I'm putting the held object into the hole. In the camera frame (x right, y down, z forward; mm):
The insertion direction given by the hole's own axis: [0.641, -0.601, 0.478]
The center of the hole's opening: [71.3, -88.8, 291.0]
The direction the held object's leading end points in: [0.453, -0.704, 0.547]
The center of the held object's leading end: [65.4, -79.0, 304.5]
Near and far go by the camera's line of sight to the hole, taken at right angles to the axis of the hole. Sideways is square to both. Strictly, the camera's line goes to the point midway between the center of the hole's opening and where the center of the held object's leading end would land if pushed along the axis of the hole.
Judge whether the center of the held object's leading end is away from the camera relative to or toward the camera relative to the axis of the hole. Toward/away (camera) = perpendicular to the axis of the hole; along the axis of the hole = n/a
away

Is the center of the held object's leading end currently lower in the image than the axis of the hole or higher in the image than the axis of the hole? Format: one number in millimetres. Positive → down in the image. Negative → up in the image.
4.3

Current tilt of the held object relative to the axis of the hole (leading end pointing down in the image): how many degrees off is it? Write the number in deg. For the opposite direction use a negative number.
-11.4

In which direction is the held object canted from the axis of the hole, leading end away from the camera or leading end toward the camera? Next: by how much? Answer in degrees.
away, 6.2°
